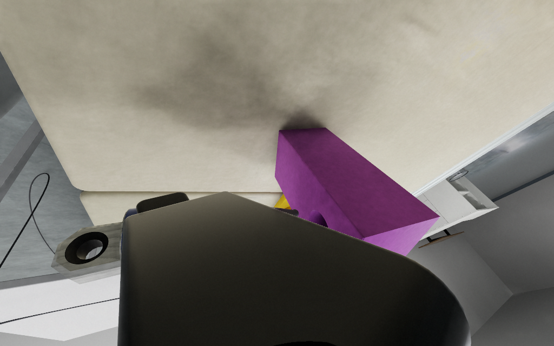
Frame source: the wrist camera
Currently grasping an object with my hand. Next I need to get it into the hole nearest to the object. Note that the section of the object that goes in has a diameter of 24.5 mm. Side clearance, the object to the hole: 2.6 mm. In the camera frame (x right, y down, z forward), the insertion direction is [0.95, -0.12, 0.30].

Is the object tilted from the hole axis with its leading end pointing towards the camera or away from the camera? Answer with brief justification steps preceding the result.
If it were straight, the object would be seen about 68° from end-on
It's seen about 60° from end-on
Its tail end leans 68 - 60 = 8° towards the camera, so its leading end points away from the camera
Answer: away
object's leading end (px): (298, 212)
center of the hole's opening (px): (318, 231)
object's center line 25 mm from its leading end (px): (266, 219)
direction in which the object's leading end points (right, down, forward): [0.90, -0.07, 0.44]
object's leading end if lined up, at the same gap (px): (304, 234)
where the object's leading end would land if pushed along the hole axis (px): (312, 209)
